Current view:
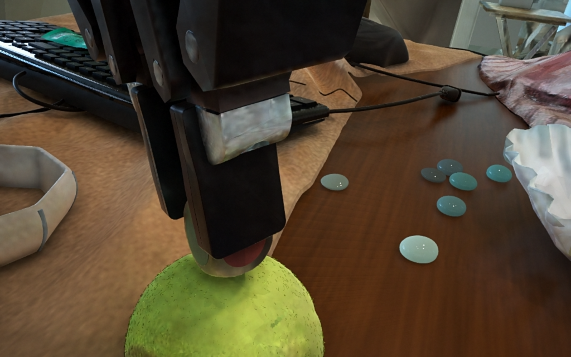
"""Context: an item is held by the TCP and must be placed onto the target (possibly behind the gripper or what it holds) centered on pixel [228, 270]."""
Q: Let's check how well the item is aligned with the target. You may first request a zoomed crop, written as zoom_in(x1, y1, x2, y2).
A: zoom_in(200, 200, 310, 310)
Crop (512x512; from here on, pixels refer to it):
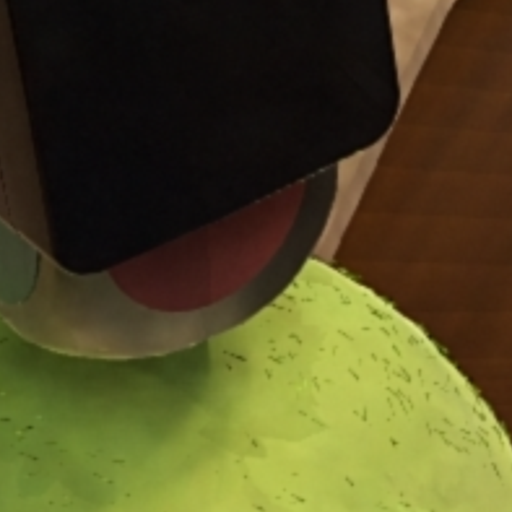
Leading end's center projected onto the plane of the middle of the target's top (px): [128, 350]

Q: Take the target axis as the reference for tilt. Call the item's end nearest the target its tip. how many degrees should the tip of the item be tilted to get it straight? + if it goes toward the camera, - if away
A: -8°

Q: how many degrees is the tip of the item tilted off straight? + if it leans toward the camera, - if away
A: +8°
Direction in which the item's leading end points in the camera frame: [0.04, 0.93, 0.37]

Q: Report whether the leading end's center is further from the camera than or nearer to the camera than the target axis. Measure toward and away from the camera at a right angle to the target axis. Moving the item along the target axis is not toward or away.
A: Nearer

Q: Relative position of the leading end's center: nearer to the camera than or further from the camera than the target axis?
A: Nearer
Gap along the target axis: 7 mm
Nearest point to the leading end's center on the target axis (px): [134, 244]
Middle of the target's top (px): [131, 325]
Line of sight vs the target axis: 49°
